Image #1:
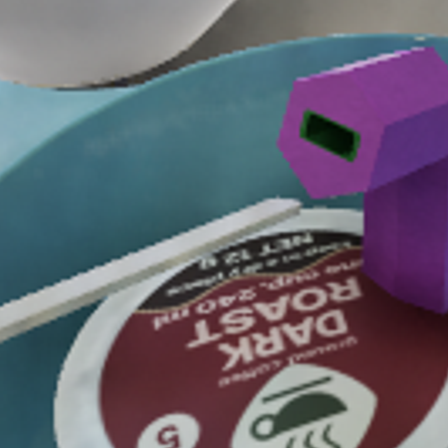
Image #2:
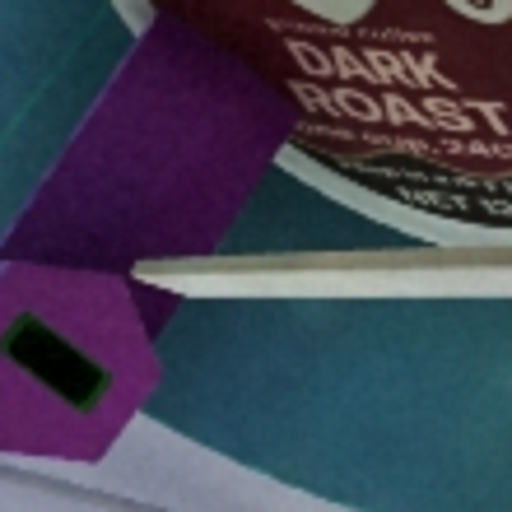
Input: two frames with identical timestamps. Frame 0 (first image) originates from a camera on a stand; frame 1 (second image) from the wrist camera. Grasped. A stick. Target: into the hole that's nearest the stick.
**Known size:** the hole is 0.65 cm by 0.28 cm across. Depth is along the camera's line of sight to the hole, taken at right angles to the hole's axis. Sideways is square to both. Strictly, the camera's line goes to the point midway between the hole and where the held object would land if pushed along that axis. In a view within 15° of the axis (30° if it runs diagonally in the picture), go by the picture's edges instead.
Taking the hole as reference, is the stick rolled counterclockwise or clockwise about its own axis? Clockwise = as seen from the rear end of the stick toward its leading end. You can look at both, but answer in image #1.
counterclockwise

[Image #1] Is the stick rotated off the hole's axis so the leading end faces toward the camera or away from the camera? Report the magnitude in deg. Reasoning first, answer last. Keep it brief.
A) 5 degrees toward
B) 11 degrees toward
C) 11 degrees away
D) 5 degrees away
Leading end at (288, 205)
20 mm back along its center line: (134, 268)
If it were straight, that would be at (146, 265)
The difference has a component of 13.2 px away from the camera
At about 8.01 px/mm, that's 13.2 / 8.01 = 1.6 mm
Its rear end leans asin(1.6 / 20) = 5° that way, so its leading end points toward the camera
Answer: A

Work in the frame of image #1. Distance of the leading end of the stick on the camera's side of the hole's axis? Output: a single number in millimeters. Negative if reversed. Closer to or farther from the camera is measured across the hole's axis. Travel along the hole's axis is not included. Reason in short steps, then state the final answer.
Leading end at (288, 205), hole at (329, 135)
Gap along the axis ≈ 0.5 mm
Pushed straight in, it lands at (291, 203)
Its miss has a component of 56.3 px away from the camera
Scale that way ≈ 7.36 px/mm
Offset = 56.3 / 7.36 = 7.6 mm
Answer: -7.6

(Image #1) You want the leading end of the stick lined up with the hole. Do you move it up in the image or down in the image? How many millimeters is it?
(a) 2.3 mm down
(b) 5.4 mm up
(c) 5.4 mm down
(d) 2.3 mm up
b

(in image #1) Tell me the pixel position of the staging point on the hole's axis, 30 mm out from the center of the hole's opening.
(107, 215)

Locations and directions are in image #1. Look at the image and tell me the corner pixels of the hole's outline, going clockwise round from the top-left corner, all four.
(310, 112), (356, 134), (349, 158), (303, 136)

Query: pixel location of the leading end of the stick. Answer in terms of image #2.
(164, 278)

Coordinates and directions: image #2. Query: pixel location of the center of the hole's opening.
(55, 362)

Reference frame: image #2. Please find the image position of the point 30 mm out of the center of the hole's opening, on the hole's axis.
(107, 368)

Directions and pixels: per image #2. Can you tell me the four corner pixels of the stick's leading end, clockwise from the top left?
(134, 258), (199, 281), (194, 298), (128, 276)

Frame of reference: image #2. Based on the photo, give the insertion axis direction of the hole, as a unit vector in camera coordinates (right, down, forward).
[-0.20, 0.02, 0.98]

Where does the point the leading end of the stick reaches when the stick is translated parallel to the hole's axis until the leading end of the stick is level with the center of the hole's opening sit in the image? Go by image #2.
(163, 278)
